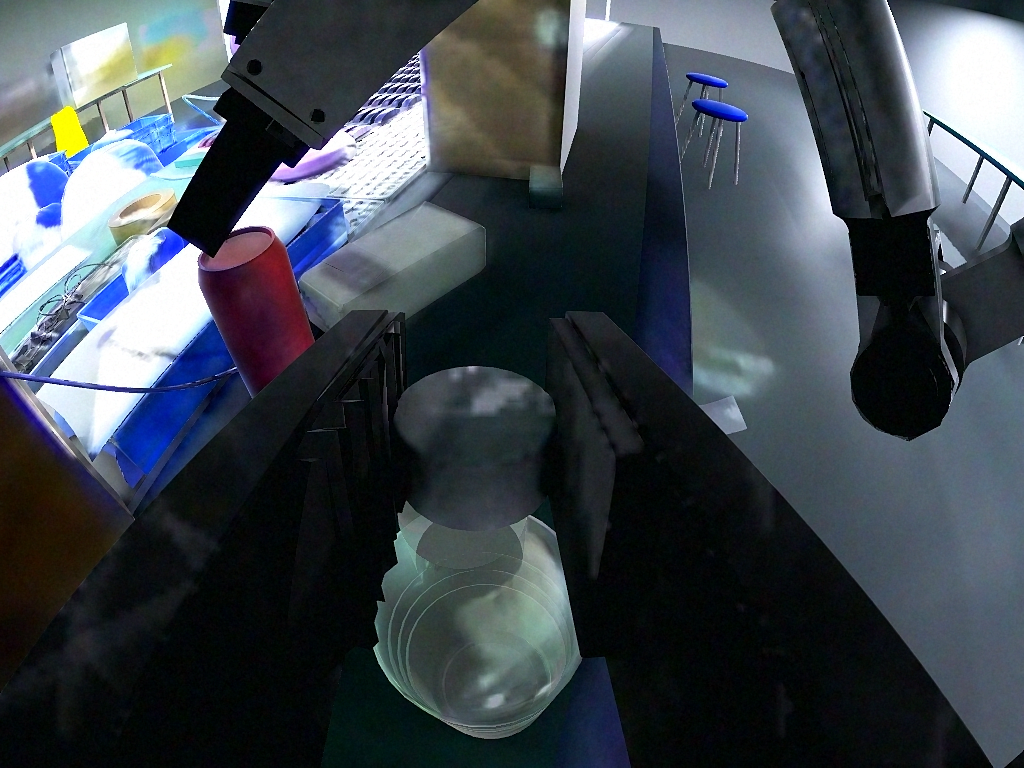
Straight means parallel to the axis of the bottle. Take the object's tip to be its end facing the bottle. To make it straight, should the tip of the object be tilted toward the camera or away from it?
The tip should be tilted 13° away from the camera.

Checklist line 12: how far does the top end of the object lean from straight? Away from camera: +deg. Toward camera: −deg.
13°

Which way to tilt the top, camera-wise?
Toward the camera.

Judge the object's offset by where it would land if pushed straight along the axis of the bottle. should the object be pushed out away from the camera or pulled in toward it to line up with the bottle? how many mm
pulled in toward the camera, 3.0 mm

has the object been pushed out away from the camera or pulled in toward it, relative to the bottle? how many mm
pushed out away from the camera, 3.0 mm

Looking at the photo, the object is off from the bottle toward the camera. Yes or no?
No

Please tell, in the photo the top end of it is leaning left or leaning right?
right

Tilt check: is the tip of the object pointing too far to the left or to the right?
left

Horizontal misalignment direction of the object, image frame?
right
